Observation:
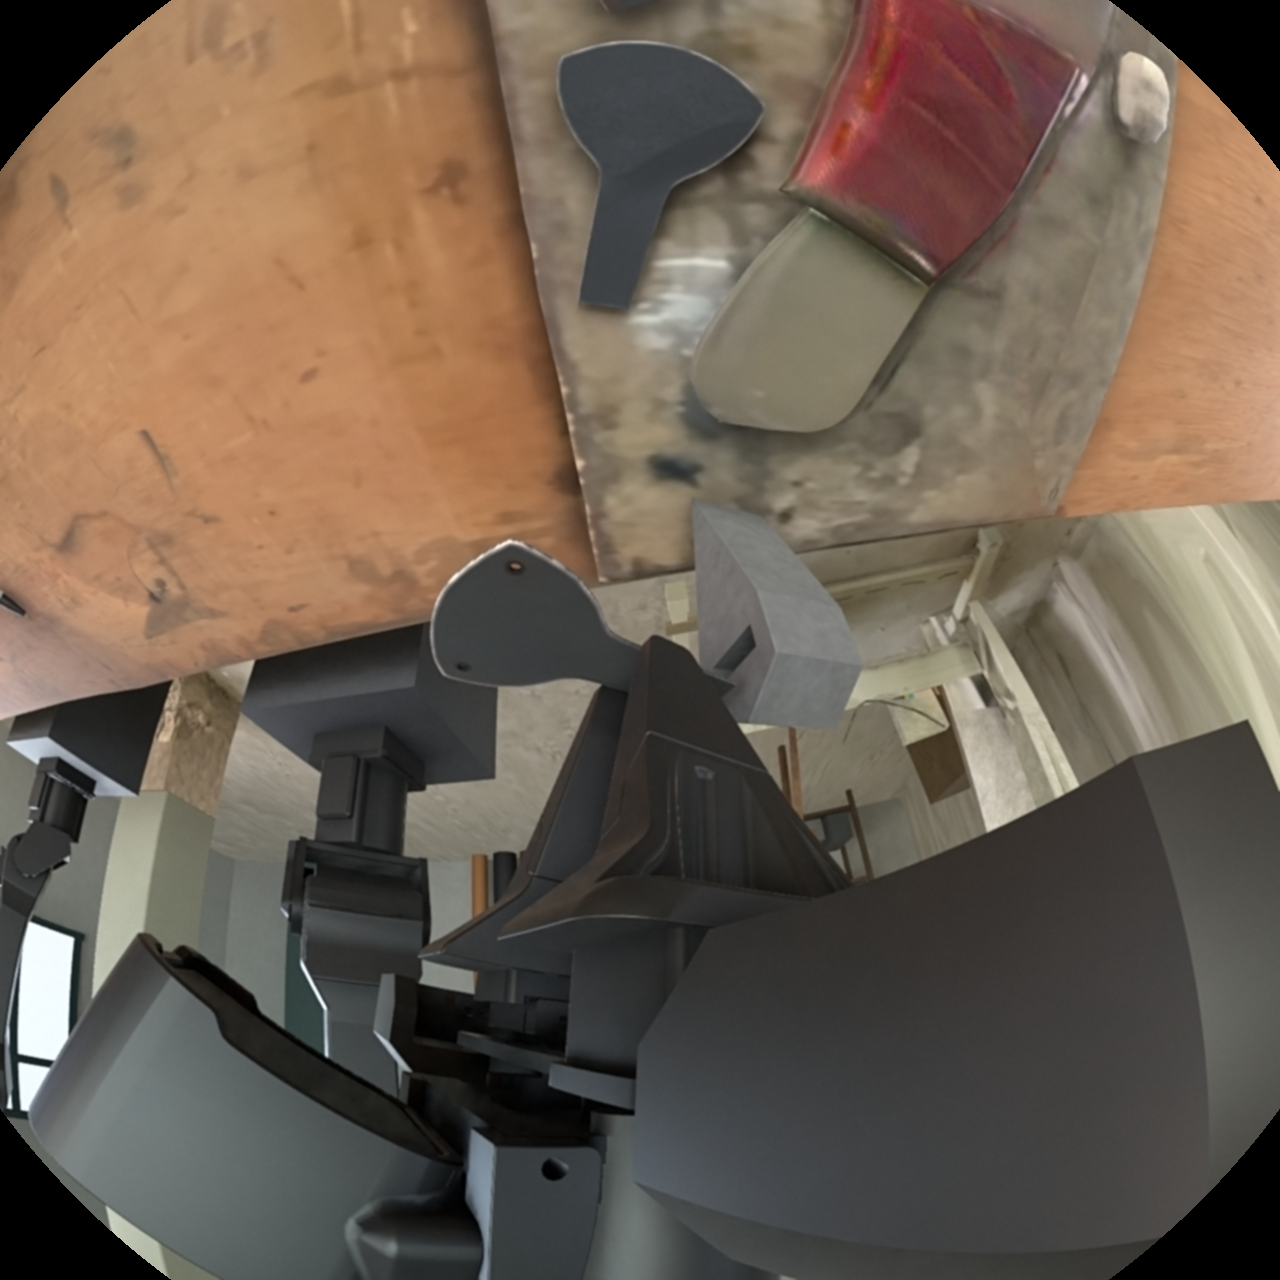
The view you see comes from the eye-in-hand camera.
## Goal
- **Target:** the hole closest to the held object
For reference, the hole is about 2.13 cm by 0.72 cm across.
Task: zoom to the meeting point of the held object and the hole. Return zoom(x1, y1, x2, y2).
zoom(510, 510, 890, 890)
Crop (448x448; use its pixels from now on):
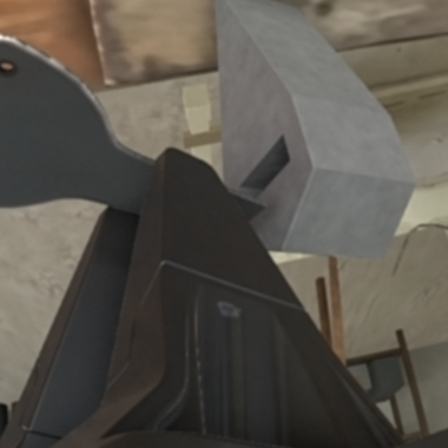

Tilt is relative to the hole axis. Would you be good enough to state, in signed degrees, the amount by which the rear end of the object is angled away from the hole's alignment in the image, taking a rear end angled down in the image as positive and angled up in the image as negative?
-9°

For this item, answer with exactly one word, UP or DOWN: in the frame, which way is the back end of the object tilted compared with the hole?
UP

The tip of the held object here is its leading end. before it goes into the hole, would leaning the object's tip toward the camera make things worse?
no

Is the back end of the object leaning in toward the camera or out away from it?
toward

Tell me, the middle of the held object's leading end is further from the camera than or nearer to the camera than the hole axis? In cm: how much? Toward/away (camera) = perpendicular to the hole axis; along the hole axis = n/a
nearer, 0.45 cm

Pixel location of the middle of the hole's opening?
(263, 174)

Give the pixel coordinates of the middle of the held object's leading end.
(247, 221)

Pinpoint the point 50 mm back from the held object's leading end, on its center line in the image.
(31, 152)

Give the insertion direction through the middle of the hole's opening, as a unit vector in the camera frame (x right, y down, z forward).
[0.92, 0.14, 0.36]

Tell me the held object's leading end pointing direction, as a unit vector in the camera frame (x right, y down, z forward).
[0.87, 0.30, 0.40]

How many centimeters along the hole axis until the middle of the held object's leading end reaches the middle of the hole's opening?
0.50 cm

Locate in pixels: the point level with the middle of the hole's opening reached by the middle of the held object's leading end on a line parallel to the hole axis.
(267, 223)
